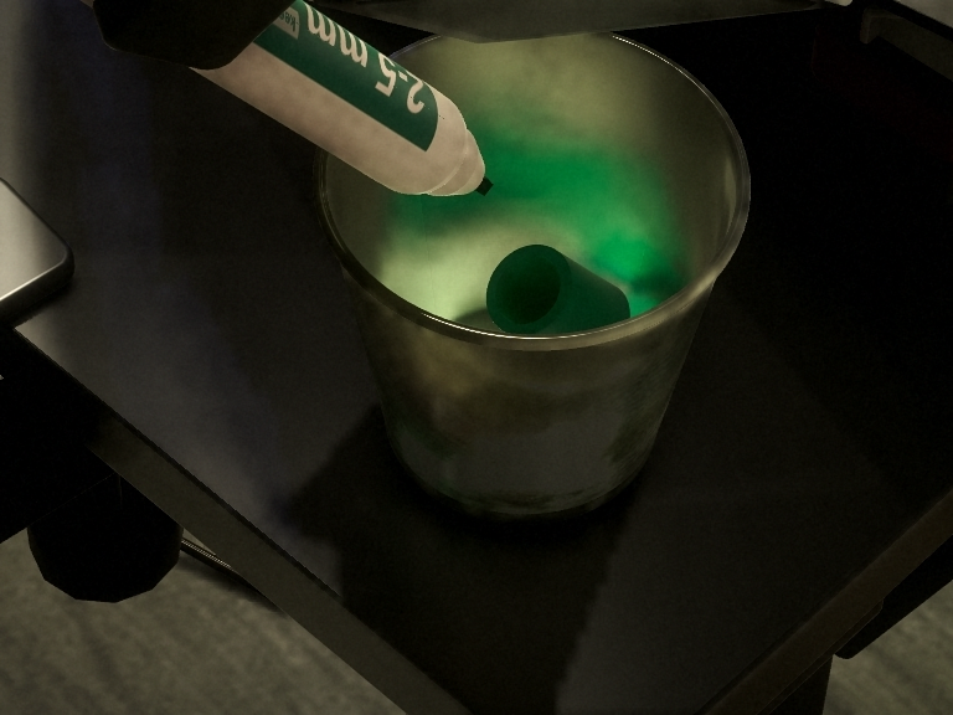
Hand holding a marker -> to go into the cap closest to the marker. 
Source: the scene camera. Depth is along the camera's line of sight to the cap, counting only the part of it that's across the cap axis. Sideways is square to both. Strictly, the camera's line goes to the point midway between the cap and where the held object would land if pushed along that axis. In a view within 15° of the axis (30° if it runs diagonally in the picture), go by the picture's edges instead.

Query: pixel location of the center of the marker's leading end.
(482, 183)
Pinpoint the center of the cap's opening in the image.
(527, 289)
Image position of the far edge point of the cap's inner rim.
(503, 271)
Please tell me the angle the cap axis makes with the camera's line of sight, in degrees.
35.1°
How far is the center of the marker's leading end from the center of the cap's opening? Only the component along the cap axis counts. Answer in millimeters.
29.0 mm
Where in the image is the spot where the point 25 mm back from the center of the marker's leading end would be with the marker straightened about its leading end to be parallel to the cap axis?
(405, 125)
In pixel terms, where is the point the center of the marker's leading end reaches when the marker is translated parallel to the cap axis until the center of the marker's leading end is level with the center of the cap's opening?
(565, 245)
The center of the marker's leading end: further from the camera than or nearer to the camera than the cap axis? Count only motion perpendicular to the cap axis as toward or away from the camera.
nearer
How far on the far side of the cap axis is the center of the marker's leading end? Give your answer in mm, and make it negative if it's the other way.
-1.0
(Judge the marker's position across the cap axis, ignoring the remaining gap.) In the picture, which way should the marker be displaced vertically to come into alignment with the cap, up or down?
Down
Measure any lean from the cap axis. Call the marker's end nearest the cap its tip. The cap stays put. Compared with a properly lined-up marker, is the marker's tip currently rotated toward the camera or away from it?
The tip is rotated 2.6° away from the camera.
